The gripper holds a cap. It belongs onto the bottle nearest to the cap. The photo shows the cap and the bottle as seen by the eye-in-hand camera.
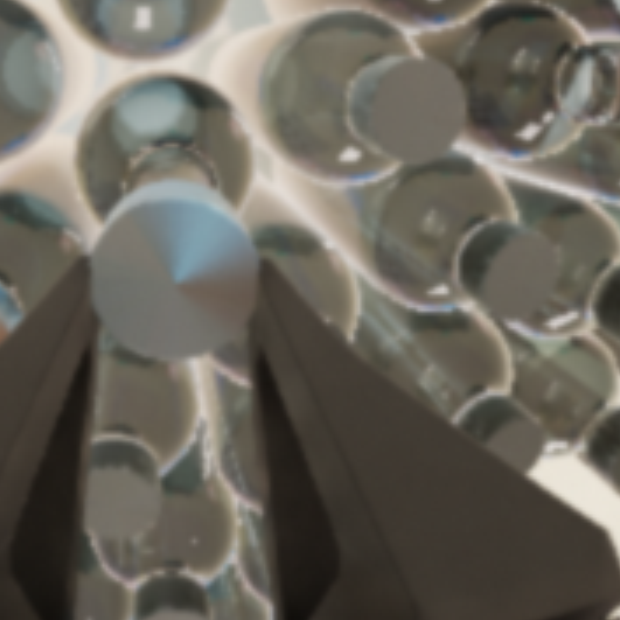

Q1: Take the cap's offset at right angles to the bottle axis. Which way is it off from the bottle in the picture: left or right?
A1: Left

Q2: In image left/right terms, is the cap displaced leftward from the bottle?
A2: Yes
